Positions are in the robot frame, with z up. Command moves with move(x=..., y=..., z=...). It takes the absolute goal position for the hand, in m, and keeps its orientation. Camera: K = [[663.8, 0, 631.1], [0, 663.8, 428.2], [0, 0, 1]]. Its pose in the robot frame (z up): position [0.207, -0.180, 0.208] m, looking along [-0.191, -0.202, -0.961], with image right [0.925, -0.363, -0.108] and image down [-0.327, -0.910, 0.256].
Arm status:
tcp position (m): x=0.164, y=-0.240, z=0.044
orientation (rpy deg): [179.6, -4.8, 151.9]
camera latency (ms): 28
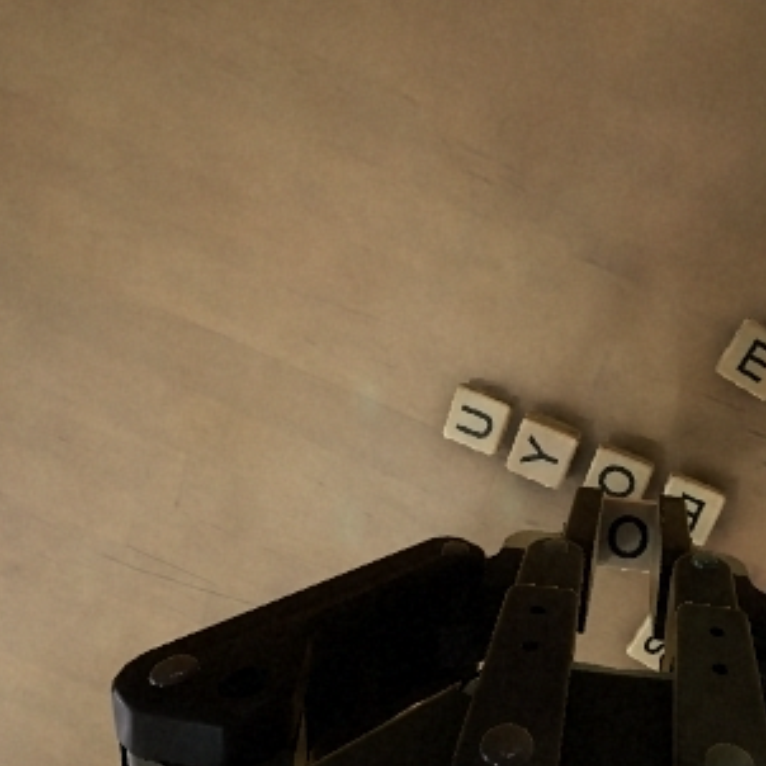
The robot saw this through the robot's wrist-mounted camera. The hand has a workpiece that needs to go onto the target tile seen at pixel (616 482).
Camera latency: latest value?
28 ms
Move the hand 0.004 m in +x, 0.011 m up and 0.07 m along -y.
move(x=0.168, y=-0.310, z=0.055)
